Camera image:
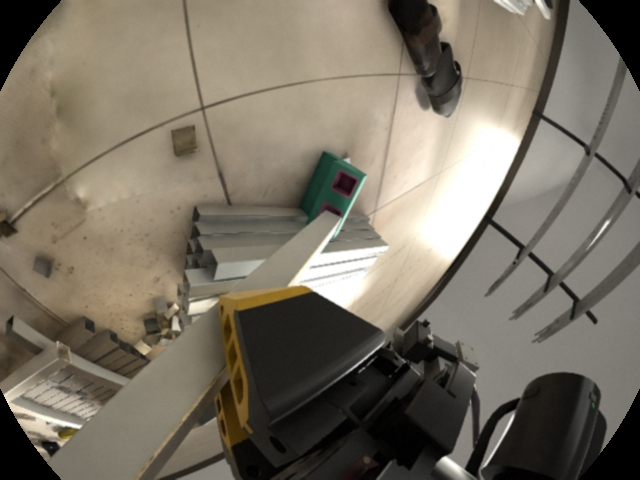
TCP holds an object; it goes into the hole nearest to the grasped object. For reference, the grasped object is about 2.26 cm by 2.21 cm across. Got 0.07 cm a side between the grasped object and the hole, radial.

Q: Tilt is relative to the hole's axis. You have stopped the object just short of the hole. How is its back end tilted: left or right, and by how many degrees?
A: Right, 7°
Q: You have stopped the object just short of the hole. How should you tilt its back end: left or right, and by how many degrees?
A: Left, 7°
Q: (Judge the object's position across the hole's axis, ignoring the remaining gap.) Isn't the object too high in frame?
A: No
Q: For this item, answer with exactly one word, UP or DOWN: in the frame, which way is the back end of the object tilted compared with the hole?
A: UP
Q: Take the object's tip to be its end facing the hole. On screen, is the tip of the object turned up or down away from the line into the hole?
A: down
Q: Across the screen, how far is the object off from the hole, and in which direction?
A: 5 mm to the right
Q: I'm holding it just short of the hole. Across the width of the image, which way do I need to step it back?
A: To the left.
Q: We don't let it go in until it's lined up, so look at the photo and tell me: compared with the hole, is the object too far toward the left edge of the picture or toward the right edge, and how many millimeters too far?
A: Toward the right edge, 5 mm
